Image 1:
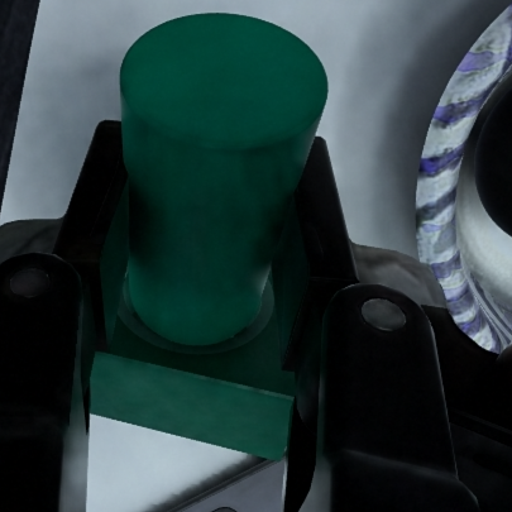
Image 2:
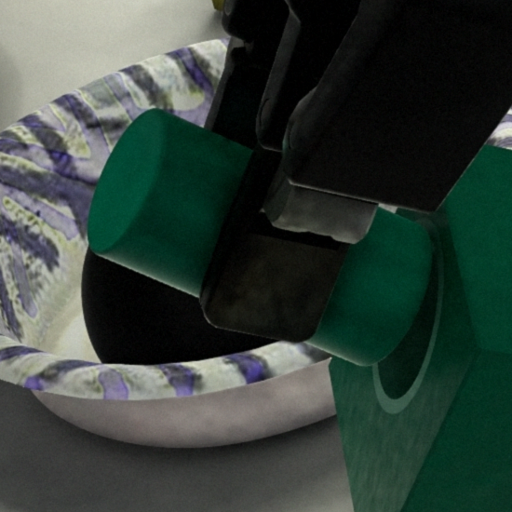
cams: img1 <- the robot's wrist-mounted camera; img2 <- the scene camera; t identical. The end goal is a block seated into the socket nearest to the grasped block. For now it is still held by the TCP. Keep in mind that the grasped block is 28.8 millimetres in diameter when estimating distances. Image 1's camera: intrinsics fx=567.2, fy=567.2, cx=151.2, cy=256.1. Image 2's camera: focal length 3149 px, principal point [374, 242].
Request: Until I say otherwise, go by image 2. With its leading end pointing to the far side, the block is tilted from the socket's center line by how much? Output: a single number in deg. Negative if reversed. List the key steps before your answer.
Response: If it were straight, the block would be seen about 72° from end-on
It's seen about 66° from end-on
Its rear end leans 72 - 66 = 6° to the near side, so its leading end points to the far side
Answer: +6
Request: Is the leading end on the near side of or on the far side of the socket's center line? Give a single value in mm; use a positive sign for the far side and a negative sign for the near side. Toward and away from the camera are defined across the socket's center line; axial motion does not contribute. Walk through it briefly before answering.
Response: Image 2: leading end at [391, 295], socket at [407, 315]
Image 1: leading end at [194, 287], socket at [192, 289]
Let g be the gap along the axis, d the offset away from image 2's camera, and s the offset downward in image 2
s ≈ -3.2 mm
In image 2 it looks 3.6 mm out along the axis: 0.95 g + 0.32 d = 3.6
In image 1 it looks 0.4 mm across the axis (right is positive): 0.86 d - 0.52 s = 0.4
Solving: g = 4.3 mm, d = -1.5 mm
Answer: -1.5
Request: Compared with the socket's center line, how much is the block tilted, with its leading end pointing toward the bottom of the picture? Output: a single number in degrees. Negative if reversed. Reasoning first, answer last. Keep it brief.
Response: Leading end at [391, 295]
50 mm back along its center line: [161, 196]
If it were straight, that would be at [136, 250]
The difference has a component of 57.2 px toward the top of the picture
At about 5.47 px/mm, that's 57.2 / 5.47 = 10.5 mm
Its rear end leans asin(10.5 / 50) = 12° that way, so its leading end points toward the bottom of the picture
Answer: +12
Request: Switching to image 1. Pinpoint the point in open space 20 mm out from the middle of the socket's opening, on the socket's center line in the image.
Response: [199, 222]
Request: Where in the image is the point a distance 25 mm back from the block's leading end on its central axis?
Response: [203, 218]
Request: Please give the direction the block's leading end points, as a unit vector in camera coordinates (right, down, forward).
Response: [-0.01, 0.56, 0.83]
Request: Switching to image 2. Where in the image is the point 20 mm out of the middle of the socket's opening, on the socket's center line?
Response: [307, 297]
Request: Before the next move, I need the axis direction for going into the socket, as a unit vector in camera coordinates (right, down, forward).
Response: [0.94, 0.17, 0.31]
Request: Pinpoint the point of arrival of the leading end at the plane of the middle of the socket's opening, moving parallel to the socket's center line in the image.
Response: [412, 299]
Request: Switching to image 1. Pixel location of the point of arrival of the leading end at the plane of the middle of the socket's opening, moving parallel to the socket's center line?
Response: [192, 300]
